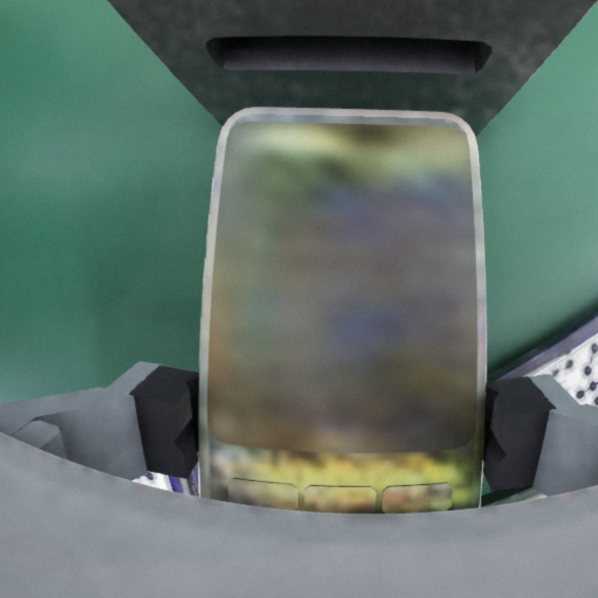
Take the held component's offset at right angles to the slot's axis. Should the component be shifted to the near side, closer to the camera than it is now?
Yes

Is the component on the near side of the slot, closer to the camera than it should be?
No

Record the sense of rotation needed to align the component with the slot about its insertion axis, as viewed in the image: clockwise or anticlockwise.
anticlockwise

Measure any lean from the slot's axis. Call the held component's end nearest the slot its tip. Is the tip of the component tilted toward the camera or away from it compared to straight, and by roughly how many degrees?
Away from the camera, 6°
